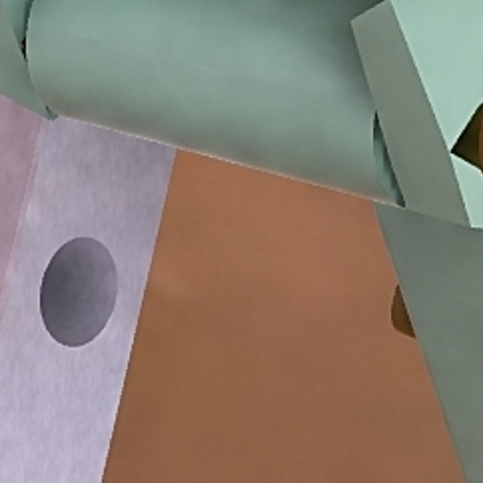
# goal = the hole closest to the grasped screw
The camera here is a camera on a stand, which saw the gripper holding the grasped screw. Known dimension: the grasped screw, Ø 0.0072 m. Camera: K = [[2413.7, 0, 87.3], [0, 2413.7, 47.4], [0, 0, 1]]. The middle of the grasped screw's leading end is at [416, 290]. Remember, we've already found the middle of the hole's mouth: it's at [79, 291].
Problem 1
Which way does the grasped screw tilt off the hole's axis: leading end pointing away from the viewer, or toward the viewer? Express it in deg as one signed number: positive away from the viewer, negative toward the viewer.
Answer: -10

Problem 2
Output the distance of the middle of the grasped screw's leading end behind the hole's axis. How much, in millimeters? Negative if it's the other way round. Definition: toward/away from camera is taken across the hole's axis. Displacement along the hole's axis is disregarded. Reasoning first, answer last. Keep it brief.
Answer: Leading end at [416, 290], hole at [79, 291]
Gap along the axis ≈ 35.1 mm
Pushed straight in, it lands at [98, 235]
Its miss has a component of 8.7 px away from the viewer
Scale that way ≈ 7.67 px/mm
Offset = 8.7 / 7.67 = 1.1 mm
=> +1.1

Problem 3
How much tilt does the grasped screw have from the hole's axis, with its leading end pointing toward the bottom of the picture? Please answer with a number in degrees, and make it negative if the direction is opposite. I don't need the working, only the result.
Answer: -12

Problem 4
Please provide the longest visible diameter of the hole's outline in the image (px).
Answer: 111 px

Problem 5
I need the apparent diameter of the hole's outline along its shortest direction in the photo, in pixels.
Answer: 76 px

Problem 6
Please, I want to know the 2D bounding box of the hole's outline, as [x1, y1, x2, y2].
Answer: [40, 236, 117, 346]

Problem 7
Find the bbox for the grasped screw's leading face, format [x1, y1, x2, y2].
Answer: [391, 247, 440, 332]

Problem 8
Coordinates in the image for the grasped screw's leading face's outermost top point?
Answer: [432, 247]

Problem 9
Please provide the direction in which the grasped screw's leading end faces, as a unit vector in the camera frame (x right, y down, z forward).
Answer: [-0.77, -0.30, 0.56]

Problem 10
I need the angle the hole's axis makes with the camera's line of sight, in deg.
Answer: 47°
